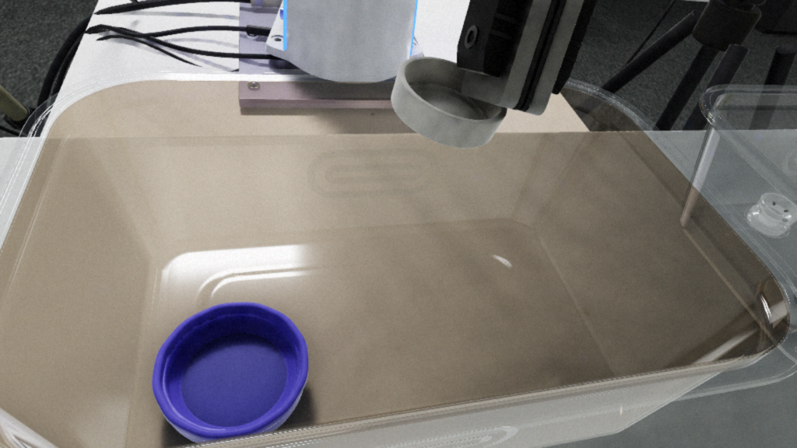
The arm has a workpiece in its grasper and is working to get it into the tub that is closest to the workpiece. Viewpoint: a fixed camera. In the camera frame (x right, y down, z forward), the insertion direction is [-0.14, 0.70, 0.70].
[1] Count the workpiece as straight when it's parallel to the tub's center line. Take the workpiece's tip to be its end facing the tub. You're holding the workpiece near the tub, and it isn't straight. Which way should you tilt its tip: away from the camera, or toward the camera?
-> away
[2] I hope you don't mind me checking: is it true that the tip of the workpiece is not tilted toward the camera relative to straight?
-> No
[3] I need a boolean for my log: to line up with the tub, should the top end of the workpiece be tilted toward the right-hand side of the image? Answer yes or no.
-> no
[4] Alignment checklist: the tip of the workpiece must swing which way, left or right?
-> right
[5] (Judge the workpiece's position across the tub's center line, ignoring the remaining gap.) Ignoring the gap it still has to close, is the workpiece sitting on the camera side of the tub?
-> No
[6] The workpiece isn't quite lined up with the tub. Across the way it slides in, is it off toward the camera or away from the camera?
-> away
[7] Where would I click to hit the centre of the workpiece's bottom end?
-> x=442, y=114
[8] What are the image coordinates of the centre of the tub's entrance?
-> x=409, y=193
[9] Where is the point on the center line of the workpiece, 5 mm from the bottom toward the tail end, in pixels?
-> x=449, y=99
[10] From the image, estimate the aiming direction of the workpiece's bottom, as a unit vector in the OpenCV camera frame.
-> [-0.31, 0.68, 0.67]
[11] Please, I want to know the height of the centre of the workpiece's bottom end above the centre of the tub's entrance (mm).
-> 3.3 mm
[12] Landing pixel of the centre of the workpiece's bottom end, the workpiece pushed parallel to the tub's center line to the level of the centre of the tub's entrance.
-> x=440, y=124
